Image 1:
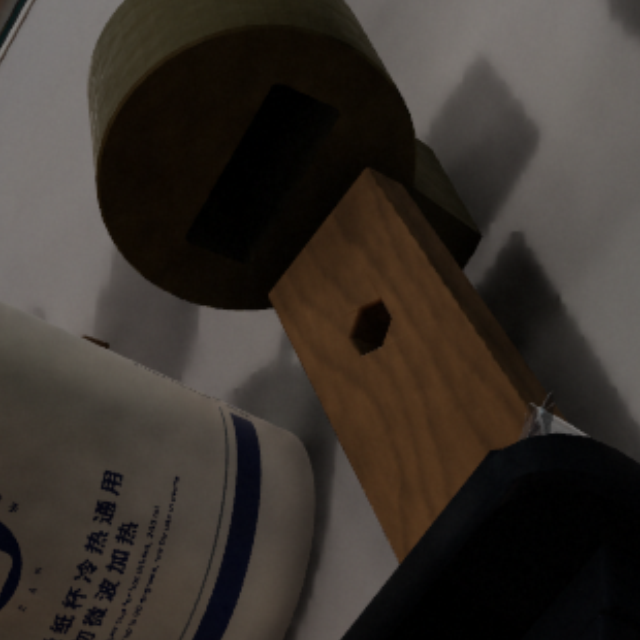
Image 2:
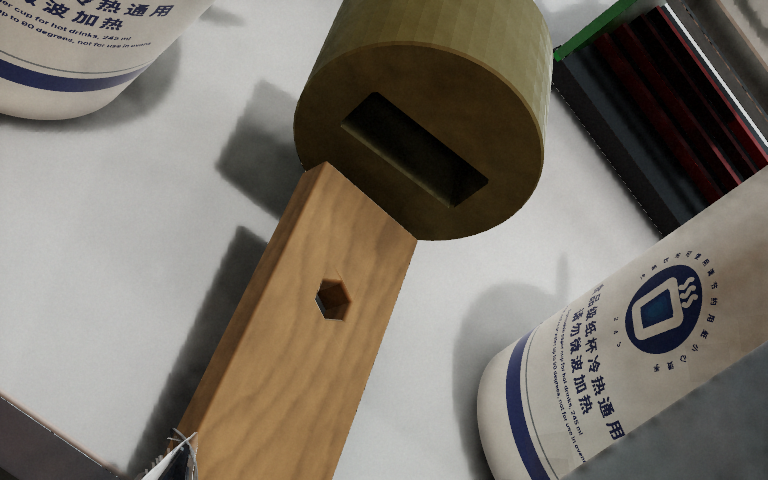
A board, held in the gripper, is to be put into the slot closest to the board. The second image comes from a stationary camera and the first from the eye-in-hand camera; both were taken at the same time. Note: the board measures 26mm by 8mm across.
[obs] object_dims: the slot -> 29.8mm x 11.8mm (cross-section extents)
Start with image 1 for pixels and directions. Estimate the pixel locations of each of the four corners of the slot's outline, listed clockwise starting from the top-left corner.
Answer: (275, 80), (342, 111), (249, 266), (182, 240)

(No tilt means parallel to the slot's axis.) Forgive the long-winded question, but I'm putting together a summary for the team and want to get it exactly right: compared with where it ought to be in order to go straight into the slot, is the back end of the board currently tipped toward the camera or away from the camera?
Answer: Away

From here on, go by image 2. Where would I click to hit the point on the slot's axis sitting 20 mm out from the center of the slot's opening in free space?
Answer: (396, 224)

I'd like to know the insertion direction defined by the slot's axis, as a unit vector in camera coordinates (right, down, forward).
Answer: [0.19, -0.71, 0.68]

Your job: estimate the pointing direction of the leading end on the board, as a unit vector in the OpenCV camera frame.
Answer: [0.30, -0.77, 0.57]

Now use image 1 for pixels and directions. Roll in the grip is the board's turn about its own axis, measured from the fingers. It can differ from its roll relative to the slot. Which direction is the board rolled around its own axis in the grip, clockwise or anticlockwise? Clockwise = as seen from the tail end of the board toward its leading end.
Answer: Clockwise

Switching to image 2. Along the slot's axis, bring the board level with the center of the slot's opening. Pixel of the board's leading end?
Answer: (370, 179)

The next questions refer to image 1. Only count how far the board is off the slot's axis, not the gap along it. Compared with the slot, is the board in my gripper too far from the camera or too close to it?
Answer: It's too far from the camera.

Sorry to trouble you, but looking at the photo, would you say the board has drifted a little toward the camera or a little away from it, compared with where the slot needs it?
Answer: away

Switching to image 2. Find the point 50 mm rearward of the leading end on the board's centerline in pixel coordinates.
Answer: (265, 434)

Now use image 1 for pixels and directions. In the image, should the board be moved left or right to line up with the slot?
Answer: Left

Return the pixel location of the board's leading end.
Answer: (334, 239)

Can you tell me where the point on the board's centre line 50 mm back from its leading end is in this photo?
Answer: (466, 464)

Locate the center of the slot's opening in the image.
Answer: (262, 176)

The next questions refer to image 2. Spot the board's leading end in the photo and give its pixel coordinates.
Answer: (362, 206)

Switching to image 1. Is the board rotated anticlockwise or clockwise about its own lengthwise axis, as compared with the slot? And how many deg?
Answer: Clockwise, 7 degrees

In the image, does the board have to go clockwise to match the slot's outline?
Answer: No.

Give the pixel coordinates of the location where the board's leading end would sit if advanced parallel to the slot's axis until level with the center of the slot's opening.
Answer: (323, 213)

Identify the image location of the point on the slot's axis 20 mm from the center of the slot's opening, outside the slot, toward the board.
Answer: (283, 241)

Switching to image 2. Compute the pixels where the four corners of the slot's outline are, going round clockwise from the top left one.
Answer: (337, 124), (374, 89), (491, 181), (451, 209)

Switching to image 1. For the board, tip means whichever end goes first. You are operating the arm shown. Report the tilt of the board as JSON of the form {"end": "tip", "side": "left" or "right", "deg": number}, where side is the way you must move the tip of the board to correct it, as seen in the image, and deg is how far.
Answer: {"end": "tip", "side": "right", "deg": 6}

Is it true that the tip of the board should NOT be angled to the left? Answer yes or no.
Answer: yes

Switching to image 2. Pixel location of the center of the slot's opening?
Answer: (415, 153)
